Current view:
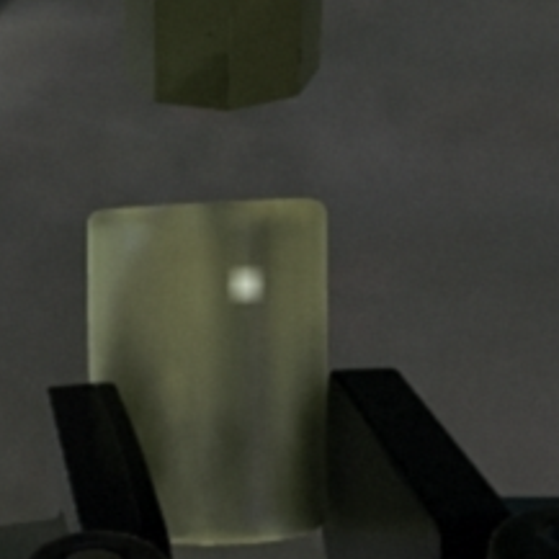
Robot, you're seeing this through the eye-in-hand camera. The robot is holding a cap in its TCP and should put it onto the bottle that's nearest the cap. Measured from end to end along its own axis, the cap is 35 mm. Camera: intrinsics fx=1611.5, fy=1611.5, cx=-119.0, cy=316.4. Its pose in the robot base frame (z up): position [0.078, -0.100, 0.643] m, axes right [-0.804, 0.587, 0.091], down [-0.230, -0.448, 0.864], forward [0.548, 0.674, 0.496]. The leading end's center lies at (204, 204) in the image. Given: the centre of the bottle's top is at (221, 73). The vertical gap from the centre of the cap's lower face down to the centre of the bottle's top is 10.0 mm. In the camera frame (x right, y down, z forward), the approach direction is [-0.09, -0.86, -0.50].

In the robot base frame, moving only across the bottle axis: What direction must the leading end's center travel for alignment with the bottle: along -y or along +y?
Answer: +y

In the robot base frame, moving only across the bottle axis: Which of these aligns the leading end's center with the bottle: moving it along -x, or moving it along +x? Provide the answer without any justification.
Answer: +x

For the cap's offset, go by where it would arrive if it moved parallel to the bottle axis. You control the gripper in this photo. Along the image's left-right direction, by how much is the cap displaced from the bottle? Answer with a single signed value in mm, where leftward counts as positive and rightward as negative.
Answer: +1.6 mm

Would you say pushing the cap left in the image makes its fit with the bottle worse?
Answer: Yes

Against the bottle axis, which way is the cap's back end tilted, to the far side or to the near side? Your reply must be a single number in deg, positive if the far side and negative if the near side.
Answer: -27.3

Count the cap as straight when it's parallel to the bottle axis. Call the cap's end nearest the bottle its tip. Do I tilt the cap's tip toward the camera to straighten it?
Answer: Yes.

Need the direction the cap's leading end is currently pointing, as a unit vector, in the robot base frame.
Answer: [0.24, 0.39, -0.89]

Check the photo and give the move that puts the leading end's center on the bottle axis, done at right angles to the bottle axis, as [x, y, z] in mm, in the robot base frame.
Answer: [3.7, 11.4, 0.0]

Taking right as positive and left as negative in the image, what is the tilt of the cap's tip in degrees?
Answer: -2.8°

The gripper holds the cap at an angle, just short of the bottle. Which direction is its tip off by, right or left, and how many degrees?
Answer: Left, 2.8 degrees

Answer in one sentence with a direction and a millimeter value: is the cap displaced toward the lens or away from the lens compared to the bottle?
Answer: It is displaced 11.9 mm toward the lens.

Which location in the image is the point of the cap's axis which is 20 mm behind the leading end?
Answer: (211, 391)

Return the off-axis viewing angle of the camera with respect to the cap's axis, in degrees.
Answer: 89.0

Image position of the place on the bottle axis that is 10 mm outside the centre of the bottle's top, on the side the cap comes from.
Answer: (220, 157)

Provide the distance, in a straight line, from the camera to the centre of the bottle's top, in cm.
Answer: 18.2 cm

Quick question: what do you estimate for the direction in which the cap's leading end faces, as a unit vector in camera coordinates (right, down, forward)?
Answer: [-0.05, -1.00, -0.04]

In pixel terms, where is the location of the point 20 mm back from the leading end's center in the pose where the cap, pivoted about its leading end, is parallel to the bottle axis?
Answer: (202, 363)

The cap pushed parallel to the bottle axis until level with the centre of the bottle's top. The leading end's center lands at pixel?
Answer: (205, 117)

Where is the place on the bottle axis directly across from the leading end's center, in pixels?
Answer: (220, 157)
